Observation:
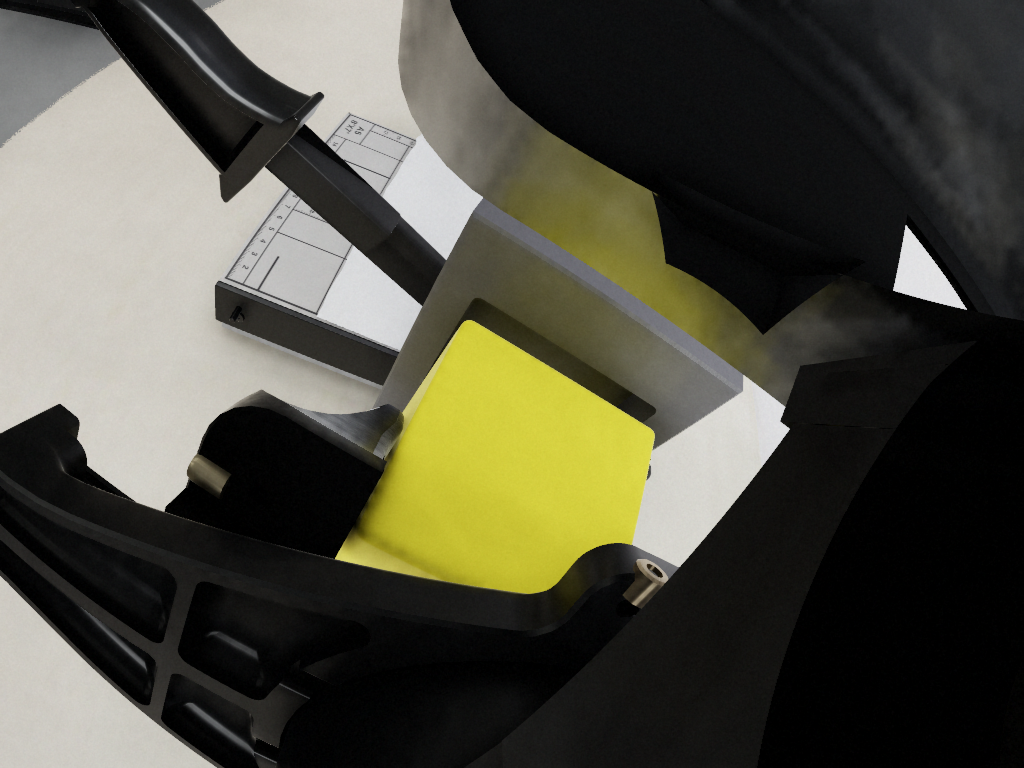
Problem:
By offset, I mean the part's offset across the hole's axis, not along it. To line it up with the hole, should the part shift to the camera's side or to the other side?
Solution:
the other side
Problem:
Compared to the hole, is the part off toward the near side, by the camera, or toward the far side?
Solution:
Toward the near side, 4 mm.
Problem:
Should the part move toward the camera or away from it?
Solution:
away
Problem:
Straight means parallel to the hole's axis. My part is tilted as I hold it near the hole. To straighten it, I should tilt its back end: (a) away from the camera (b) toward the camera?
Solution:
b
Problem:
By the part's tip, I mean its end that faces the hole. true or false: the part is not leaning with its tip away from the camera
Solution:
true
